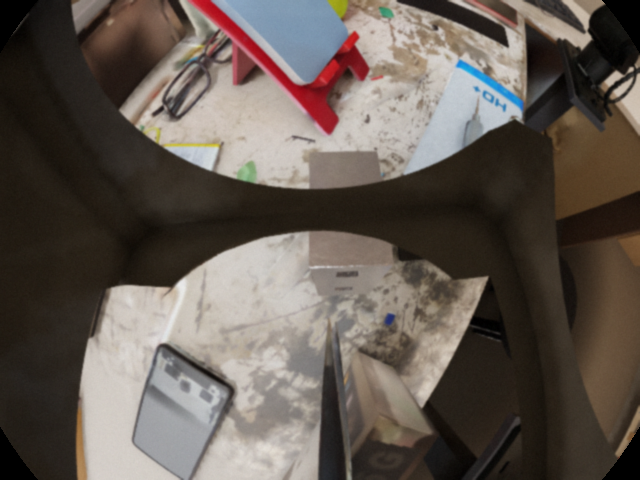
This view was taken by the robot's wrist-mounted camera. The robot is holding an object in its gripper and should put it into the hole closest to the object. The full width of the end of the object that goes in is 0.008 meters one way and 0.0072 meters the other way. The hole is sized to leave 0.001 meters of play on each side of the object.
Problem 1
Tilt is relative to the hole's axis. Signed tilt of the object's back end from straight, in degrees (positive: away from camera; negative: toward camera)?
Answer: -8°
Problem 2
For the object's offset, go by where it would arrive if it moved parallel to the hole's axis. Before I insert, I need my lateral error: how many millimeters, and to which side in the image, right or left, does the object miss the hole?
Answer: 6.6 mm, left
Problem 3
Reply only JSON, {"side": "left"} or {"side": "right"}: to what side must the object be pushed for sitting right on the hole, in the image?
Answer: {"side": "right"}
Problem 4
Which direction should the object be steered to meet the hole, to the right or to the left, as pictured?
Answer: It should be steered to the right.
